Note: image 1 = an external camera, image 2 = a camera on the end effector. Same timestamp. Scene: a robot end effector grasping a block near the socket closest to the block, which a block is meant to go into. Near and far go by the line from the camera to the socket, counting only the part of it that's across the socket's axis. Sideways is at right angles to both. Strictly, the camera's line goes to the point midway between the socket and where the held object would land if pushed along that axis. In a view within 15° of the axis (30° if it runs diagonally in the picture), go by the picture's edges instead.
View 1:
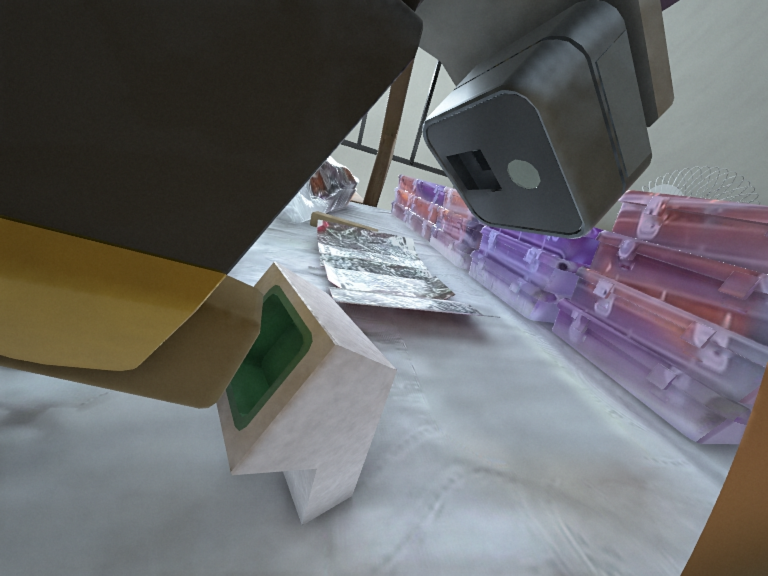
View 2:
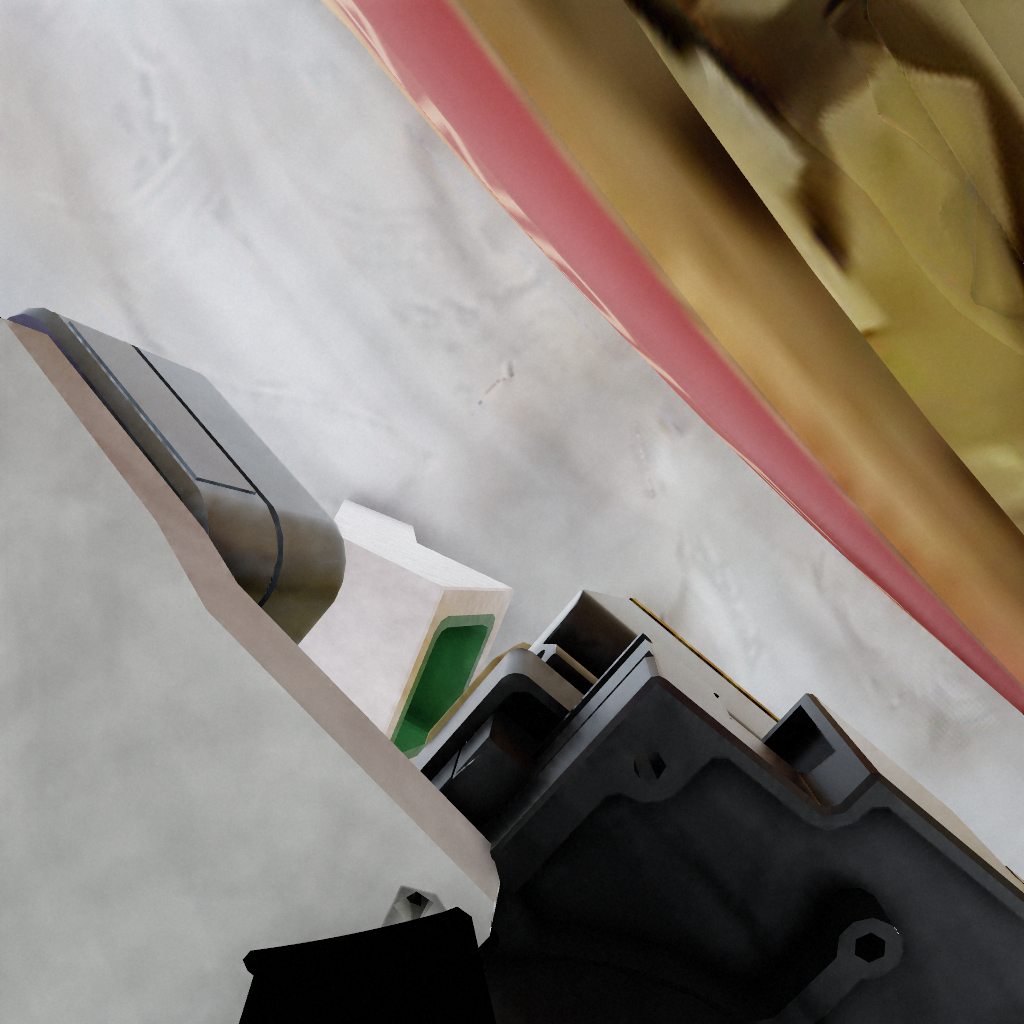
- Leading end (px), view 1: (243, 344)
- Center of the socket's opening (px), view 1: (259, 348)
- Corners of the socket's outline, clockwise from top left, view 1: (273, 290), (306, 342), (241, 422), (222, 352)
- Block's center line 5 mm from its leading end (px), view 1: (224, 337)
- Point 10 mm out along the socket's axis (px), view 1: (227, 337)
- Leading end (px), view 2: (473, 687)
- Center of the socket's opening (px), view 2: (442, 686)
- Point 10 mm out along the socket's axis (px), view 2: (482, 707)
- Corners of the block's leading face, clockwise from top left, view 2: (497, 652), (523, 636), (452, 717), (417, 743)
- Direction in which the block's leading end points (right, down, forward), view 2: [-0.73, -0.66, 0.19]
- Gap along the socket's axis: 7.0 mm
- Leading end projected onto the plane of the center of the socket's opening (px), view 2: (445, 672)
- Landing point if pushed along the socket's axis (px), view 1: (266, 351)
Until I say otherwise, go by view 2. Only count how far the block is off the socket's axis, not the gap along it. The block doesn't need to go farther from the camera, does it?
Yes, it does.
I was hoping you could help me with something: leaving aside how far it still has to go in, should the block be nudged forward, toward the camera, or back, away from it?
back
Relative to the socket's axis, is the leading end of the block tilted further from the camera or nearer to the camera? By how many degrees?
Nearer, 14°
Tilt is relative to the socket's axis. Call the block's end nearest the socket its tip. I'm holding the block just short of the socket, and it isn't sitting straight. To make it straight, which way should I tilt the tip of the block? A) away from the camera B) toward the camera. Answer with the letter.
A
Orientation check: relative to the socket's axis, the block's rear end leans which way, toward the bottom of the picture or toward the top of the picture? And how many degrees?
Down, 16°
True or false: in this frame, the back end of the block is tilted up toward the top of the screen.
False
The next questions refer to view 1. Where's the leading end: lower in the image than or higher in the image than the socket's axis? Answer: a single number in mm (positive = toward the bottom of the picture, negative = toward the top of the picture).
0.3
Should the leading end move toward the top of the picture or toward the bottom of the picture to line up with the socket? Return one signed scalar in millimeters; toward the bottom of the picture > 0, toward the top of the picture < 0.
-0.3
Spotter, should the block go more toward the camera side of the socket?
No
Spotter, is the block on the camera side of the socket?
Yes
